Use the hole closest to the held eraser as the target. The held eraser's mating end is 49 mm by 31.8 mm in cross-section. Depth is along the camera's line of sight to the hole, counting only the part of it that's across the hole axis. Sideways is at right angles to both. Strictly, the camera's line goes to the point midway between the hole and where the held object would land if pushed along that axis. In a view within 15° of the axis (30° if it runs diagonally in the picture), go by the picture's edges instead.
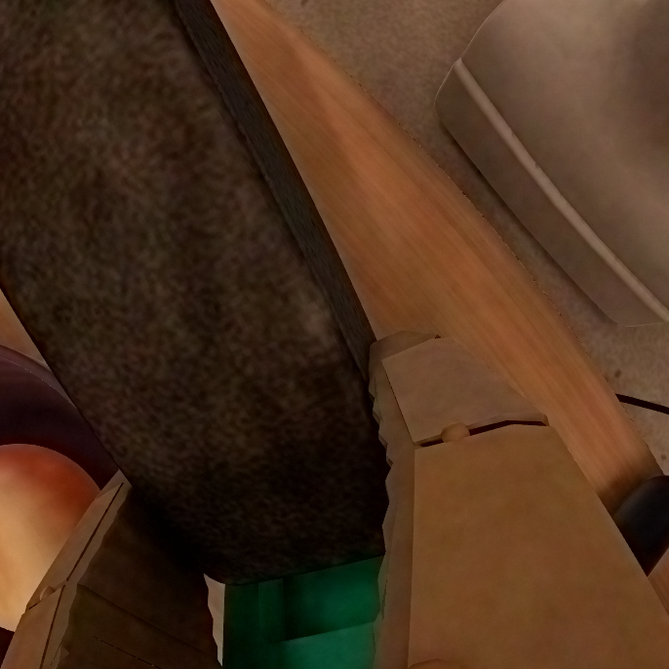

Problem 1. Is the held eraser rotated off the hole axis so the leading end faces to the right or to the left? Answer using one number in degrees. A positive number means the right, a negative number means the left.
2
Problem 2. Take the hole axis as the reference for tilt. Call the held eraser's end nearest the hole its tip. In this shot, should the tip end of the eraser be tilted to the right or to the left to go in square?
It should be tilted to the left.
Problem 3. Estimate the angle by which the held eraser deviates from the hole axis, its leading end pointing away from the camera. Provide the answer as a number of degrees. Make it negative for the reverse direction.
-10
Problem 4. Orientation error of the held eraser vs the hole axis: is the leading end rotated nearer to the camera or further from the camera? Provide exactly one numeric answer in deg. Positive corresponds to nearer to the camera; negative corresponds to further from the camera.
10
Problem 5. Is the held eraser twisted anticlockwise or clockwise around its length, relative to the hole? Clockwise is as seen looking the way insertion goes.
clockwise
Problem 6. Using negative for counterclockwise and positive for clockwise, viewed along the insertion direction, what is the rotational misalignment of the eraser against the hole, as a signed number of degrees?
+6°
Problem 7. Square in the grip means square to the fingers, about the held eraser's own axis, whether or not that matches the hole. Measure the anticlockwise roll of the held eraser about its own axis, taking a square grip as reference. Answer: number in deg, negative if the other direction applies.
-6
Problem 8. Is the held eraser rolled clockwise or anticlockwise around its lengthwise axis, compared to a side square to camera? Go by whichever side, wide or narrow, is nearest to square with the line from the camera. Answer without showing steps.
clockwise
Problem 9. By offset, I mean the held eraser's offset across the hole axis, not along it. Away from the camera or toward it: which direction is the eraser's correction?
Toward the camera.
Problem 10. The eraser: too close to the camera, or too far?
Too far
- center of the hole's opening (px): (351, 566)
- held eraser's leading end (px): (324, 520)
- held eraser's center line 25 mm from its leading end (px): (272, 437)
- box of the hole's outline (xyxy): [258, 489, 466, 645]
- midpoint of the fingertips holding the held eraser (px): (267, 421)
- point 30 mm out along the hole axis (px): (309, 495)
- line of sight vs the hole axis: 35°
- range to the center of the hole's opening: 12.8 cm
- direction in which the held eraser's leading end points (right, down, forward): [0.40, 0.81, 0.43]
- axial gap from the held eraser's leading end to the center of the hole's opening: 19.0 mm
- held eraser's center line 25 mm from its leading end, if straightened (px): (282, 446)
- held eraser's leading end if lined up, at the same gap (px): (326, 525)
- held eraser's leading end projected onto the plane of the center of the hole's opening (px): (348, 562)
